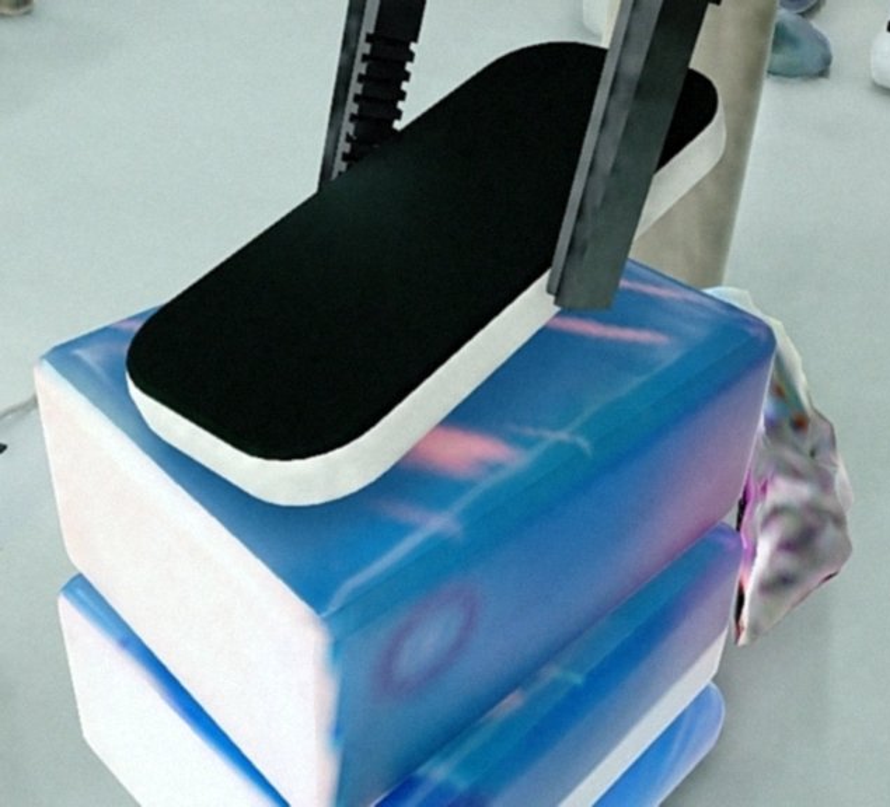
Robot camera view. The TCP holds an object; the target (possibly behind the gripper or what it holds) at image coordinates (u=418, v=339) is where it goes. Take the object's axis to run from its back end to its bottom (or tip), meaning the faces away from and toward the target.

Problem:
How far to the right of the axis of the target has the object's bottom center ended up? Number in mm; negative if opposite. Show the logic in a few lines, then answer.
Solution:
Bottom at [454, 265], target at [418, 339]
Gap along the axis ≈ 20.2 mm
Pushed straight on, it lands at [449, 351]
Its miss has a component of 31.5 px to the right
Scale that way ≈ 4.82 px/mm
Offset = 31.5 / 4.82 = 6.5 mm
Answer: 6.5

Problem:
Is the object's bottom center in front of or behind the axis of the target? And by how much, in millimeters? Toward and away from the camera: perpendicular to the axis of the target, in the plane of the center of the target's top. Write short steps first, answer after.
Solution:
Bottom at [454, 265], target at [418, 339]
Gap along the axis ≈ 20.2 mm
Pushed straight on, it lands at [449, 351]
Its miss has a component of 10.3 px toward the viewer
Scale that way ≈ 2.57 px/mm
Offset = 10.3 / 2.57 = 4.0 mm
Answer: 4.0 mm in front

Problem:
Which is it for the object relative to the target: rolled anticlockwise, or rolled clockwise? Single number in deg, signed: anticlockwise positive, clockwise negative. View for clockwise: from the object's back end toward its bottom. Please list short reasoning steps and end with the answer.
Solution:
Across its bottom, its midline runs from [209, 472] to [644, 104]
Matched to the target, that would run from [208, 471] to [645, 105]
So it's rolled about 0°
Answer: 0

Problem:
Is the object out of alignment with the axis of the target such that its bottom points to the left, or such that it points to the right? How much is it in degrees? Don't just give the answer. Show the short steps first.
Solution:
Bottom at [454, 265]
10 mm back along its center line: [442, 224]
If it were straight, that would be at [457, 219]
The difference has a component of 14.3 px to the left
At about 5.21 px/mm, that's 14.3 / 5.21 = 2.7 mm
Its back end leans asin(2.7 / 10) = 16° that way, so its bottom points to the right
Answer: 16° right

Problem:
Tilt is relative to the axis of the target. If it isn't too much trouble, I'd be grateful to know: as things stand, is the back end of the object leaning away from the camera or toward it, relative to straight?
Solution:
Toward

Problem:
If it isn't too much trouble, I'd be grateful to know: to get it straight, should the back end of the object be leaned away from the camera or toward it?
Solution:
Away
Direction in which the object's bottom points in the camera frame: [0.18, 0.71, 0.68]
